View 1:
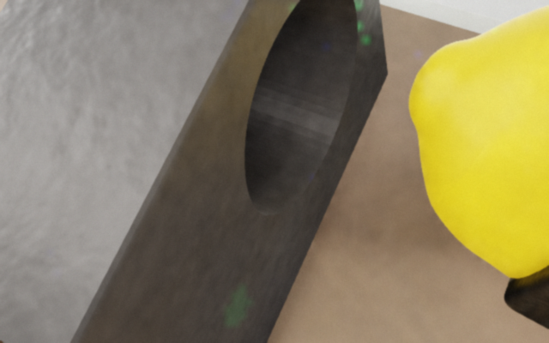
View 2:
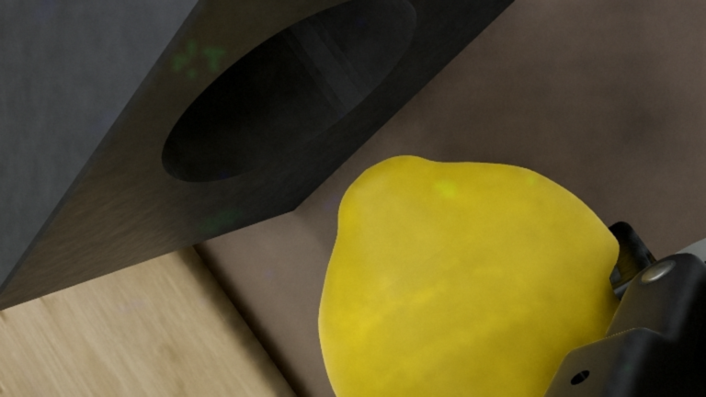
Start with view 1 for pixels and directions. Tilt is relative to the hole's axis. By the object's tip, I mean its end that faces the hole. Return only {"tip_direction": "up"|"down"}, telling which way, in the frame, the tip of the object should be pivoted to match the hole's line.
{"tip_direction": "down"}

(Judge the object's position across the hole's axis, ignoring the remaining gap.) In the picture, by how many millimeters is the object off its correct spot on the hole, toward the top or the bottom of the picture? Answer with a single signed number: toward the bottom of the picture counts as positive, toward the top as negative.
-16.2 mm

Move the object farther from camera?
Yes

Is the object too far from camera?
No

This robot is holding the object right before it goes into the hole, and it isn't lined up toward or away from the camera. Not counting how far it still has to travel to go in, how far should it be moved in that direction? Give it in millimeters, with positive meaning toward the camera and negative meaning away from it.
-6.3 mm

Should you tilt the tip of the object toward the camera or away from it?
away

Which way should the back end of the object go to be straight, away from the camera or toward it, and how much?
Toward the camera, 8 degrees.

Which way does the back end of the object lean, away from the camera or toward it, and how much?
Away from the camera, 8 degrees.
